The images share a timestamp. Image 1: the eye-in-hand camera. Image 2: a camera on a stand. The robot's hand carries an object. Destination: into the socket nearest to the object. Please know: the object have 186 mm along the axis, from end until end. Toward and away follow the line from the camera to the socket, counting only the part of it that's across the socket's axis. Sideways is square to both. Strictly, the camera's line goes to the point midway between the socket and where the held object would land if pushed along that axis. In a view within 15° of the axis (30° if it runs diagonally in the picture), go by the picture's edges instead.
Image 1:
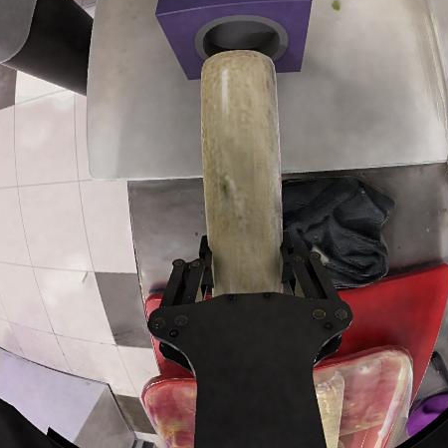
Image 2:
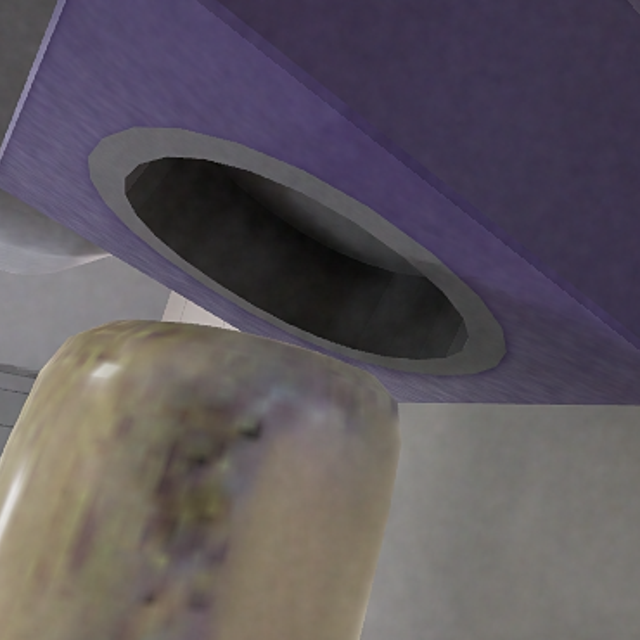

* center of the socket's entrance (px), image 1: (241, 44)
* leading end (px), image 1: (237, 58)
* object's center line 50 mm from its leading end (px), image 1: (241, 137)
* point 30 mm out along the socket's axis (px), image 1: (243, 83)
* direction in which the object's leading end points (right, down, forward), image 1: [-0.04, -1.00, 0.00]
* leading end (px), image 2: (248, 345)
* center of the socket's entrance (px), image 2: (294, 273)
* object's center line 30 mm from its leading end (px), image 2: (170, 601)
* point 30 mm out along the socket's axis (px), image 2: (161, 494)
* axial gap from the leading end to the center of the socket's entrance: 10 mm
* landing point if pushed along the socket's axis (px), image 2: (290, 277)
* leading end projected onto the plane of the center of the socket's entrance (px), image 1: (237, 45)
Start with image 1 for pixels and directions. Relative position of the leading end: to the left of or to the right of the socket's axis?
left
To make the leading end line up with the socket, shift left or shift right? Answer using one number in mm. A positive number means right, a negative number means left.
3
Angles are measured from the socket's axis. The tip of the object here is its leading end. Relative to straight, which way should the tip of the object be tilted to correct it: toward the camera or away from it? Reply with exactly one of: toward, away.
away
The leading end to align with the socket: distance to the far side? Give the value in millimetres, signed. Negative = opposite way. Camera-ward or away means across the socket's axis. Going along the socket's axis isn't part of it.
-1
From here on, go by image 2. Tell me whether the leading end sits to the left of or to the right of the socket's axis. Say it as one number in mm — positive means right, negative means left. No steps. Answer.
0
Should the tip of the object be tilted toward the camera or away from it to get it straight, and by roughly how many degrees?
Away from the camera, 5°
